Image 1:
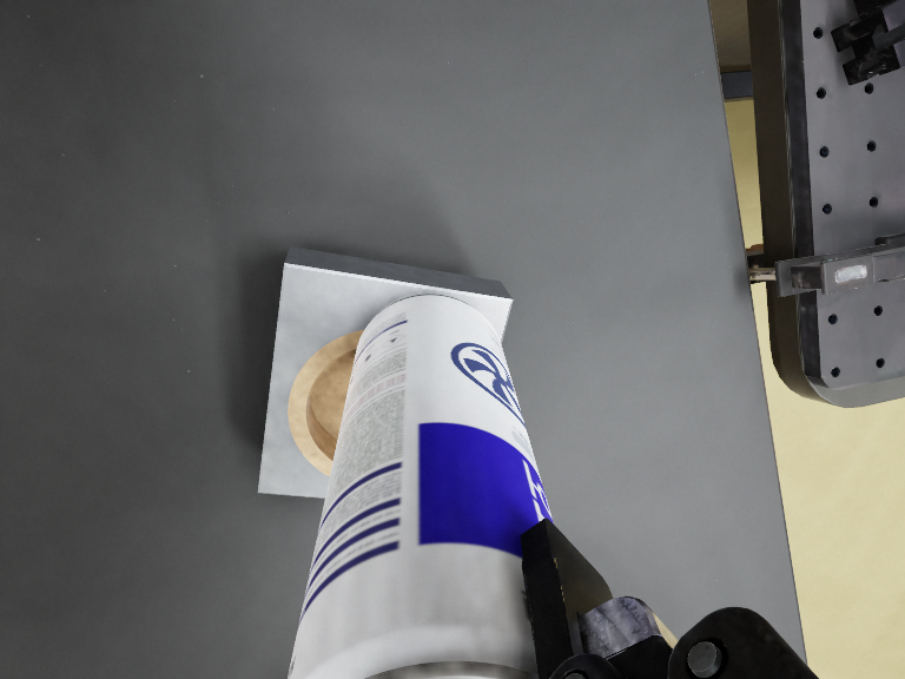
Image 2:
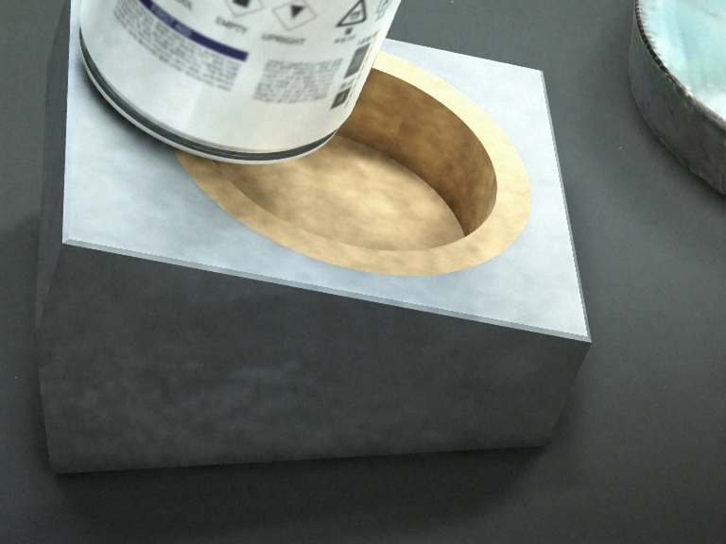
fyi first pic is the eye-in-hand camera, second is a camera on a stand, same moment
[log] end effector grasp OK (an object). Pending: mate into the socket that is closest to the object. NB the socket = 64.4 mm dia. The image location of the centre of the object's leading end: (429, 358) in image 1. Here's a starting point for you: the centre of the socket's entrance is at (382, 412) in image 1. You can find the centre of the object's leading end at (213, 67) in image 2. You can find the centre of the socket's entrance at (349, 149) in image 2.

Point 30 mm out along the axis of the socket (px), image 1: (385, 451)
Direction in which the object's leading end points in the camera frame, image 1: [-0.05, -0.41, 0.91]
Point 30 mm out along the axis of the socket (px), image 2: (391, 33)
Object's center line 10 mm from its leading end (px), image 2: (227, 32)
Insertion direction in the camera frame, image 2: [-0.28, 0.75, 0.60]
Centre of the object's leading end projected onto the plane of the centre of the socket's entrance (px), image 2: (209, 79)
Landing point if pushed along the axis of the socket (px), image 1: (428, 355)
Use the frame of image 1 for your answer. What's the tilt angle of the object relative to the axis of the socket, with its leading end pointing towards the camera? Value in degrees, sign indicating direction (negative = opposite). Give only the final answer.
0
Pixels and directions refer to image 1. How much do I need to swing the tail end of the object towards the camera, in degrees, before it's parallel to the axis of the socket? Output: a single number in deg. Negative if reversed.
0
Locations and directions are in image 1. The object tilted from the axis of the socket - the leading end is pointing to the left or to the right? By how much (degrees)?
5° right
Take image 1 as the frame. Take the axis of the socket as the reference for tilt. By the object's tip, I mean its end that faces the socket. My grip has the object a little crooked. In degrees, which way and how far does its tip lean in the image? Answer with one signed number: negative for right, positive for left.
-5°
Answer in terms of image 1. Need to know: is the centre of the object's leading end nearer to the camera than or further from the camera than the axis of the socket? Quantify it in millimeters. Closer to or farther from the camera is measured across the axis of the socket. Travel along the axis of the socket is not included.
23.5 mm nearer
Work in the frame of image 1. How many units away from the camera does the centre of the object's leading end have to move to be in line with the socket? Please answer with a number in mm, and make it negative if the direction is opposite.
23.5
